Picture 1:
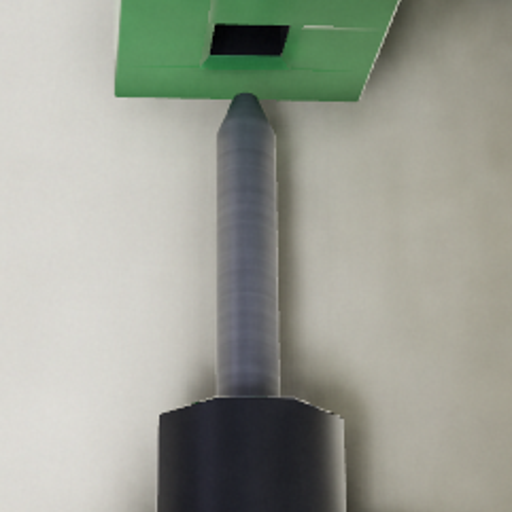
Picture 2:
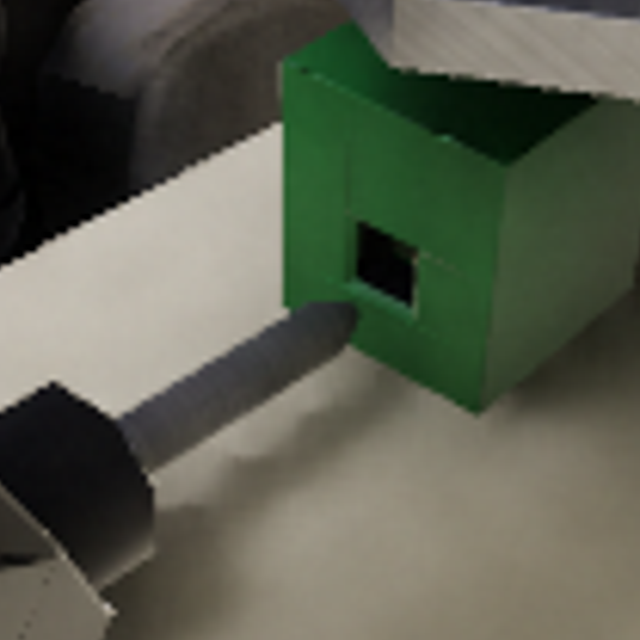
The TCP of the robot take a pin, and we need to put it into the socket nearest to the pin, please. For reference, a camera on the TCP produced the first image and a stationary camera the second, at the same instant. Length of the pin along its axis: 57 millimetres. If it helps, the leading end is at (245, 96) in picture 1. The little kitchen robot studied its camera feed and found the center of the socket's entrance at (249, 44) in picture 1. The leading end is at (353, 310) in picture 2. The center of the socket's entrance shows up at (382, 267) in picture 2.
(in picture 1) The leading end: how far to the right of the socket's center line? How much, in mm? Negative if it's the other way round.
-0.4
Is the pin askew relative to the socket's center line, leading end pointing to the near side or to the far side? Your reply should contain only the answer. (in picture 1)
far side
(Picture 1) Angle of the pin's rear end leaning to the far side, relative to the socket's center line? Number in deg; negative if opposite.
-4
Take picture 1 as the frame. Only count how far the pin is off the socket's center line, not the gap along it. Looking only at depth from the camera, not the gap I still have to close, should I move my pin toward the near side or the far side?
Toward the near side.
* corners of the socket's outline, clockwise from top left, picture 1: (214, 25), (290, 26), (282, 63), (210, 61)
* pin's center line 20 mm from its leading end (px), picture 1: (247, 315)
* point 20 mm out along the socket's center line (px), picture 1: (251, 270)
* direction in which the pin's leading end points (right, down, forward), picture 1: [0.01, -0.94, 0.34]
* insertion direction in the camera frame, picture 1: [0.01, -0.96, 0.27]
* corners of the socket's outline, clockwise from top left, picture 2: (354, 221), (413, 250), (410, 313), (353, 284)
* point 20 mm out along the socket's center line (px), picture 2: (214, 386)
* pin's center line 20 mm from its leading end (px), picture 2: (180, 417)
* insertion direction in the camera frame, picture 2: [0.63, -0.52, 0.58]
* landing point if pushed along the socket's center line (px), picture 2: (380, 291)
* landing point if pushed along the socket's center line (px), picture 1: (244, 59)
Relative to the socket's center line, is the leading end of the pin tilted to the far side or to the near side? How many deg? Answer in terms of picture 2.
3° to the far side
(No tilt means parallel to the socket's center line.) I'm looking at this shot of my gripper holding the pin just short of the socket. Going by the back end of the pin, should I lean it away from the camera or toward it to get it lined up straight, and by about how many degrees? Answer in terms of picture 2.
Away from the camera, 3°
